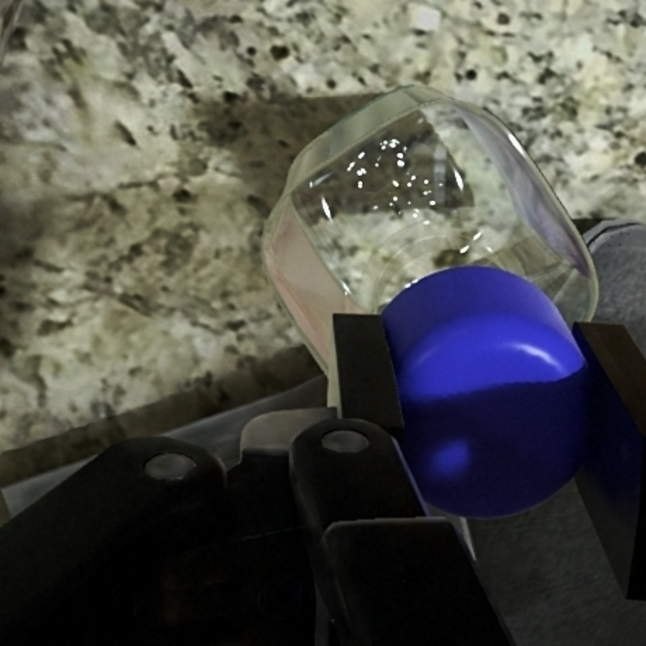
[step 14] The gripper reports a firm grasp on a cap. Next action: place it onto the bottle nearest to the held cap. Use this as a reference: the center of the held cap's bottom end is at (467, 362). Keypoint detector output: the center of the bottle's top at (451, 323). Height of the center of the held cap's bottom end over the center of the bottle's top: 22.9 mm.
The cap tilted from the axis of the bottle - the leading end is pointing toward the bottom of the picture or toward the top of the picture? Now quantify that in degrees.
11° up
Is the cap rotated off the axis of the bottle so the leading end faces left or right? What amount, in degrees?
4° left
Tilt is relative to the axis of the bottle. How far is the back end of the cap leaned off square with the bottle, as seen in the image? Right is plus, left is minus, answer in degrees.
4°
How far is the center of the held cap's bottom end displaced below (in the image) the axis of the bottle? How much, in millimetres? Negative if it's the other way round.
+0.4
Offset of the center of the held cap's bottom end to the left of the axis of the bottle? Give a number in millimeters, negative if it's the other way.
-0.4
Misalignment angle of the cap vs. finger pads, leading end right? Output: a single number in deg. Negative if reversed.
-2
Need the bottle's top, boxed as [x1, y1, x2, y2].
[376, 249, 526, 397]
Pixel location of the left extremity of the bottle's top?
(375, 323)
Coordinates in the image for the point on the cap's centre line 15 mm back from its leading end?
(485, 412)
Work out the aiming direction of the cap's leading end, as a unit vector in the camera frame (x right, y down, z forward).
[-0.05, -0.24, 0.97]
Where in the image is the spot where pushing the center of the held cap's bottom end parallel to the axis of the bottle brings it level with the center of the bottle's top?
(453, 326)
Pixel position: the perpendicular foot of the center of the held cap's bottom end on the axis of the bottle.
(464, 360)
